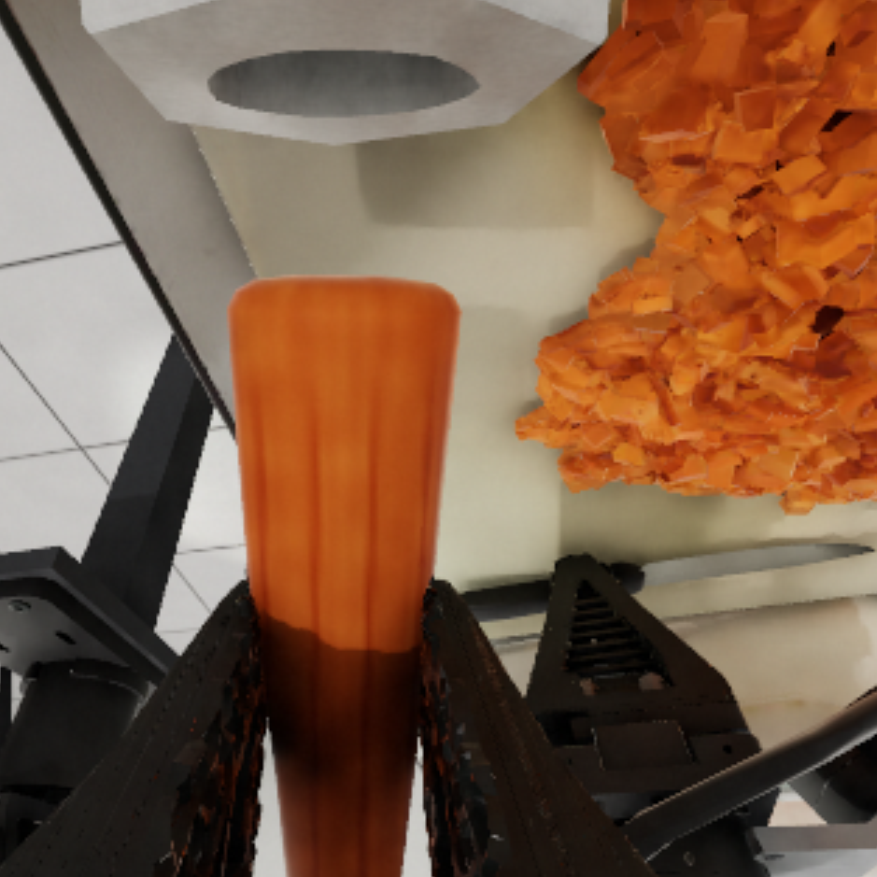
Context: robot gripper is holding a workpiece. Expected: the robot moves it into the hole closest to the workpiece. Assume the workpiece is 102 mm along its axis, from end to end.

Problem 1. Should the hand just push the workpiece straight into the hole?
Yes. It's lined up and straight, so push it straight in.

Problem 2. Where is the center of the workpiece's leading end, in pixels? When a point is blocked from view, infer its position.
(341, 274)

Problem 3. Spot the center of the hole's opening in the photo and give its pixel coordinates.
(344, 89)

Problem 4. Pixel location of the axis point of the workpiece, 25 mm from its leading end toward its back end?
(342, 474)

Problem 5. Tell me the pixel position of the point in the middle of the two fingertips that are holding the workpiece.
(345, 595)

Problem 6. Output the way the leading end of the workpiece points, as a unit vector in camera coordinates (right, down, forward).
[0.00, -0.97, -0.22]

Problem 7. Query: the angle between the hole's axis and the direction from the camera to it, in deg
72.9

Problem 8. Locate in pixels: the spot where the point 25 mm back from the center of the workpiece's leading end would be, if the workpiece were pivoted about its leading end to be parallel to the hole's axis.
(345, 475)

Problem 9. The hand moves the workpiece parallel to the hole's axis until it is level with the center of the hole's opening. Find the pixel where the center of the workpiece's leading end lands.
(338, 88)
